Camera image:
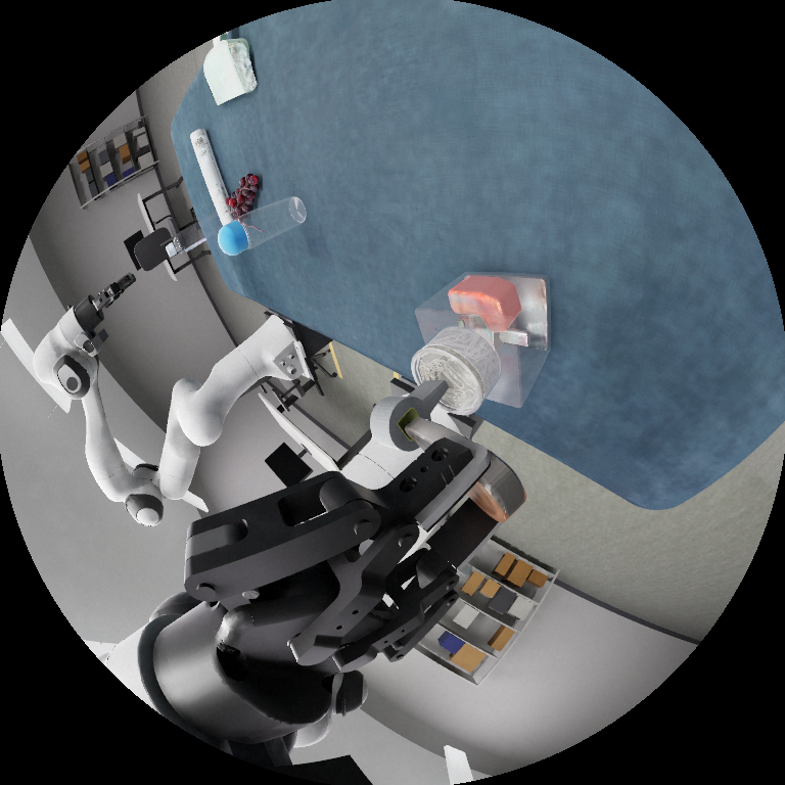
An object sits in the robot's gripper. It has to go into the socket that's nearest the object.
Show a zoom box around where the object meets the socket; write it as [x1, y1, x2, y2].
[350, 360, 460, 470]
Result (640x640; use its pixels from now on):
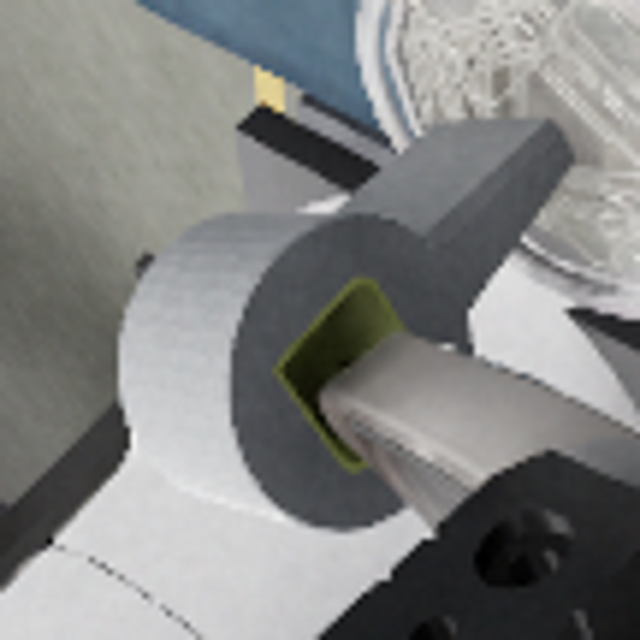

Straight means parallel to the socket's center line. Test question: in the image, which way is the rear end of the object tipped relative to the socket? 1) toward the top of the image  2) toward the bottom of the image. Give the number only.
2

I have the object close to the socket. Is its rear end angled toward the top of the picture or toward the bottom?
Bottom

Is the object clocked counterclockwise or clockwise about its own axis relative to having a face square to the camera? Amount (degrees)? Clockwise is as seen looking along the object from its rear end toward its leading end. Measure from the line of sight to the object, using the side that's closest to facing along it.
clockwise, 18°

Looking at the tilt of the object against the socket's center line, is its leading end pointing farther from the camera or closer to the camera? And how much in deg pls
farther, 5°

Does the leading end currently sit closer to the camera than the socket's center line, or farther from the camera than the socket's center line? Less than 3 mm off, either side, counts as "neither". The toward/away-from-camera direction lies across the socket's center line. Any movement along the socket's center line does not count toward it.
neither

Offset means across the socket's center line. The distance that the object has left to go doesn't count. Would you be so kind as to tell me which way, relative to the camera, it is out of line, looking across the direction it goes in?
Toward the camera
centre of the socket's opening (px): (358, 375)
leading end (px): (362, 372)
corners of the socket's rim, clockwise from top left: (364, 274), (433, 382), (352, 474), (278, 367)
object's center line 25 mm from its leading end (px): (489, 471)
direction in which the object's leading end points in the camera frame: [-0.43, -0.29, 0.86]
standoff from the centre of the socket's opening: 3.4 mm
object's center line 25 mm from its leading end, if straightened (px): (526, 396)
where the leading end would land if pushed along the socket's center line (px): (343, 369)
